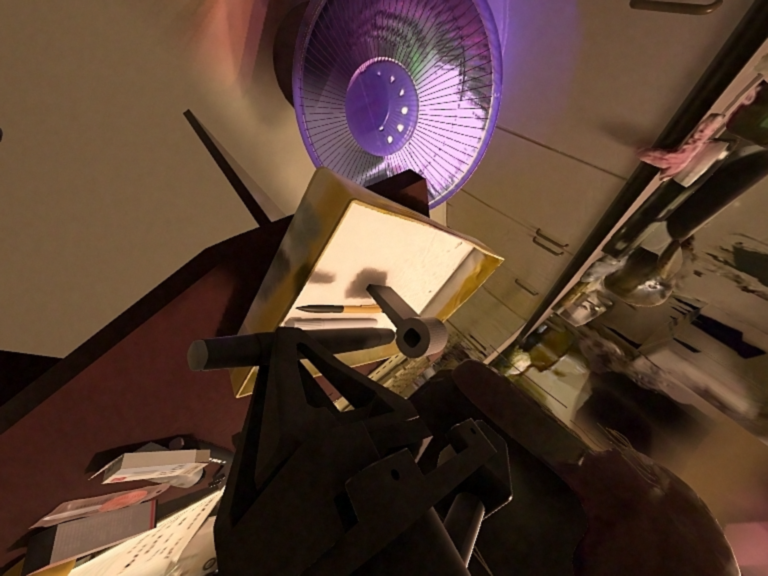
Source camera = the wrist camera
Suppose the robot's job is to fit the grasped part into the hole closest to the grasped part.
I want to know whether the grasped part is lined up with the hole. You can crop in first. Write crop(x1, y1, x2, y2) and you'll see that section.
crop(340, 280, 440, 380)
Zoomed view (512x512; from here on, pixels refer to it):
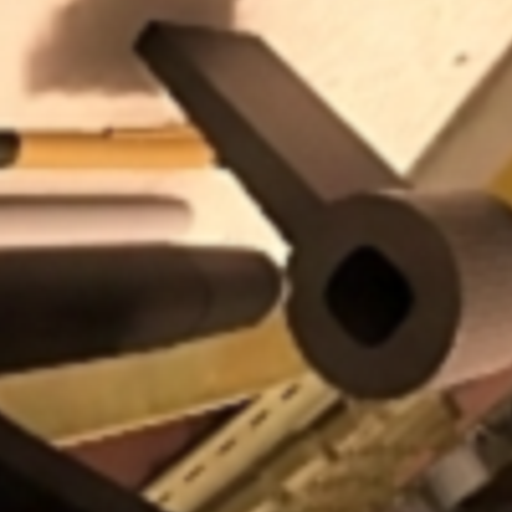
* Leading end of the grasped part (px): (260,286)
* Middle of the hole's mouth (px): (367,296)
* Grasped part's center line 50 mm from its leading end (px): (58,305)
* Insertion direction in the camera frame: [0.58, 0.07, 0.81]
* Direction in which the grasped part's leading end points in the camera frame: [0.59, 0.09, 0.80]
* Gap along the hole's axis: 29.9 mm
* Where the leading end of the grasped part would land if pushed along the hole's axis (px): (350,273)
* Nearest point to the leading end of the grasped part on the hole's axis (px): (278,310)
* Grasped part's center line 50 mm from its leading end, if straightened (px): (59,313)
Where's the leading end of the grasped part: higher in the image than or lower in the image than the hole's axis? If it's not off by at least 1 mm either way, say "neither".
Higher
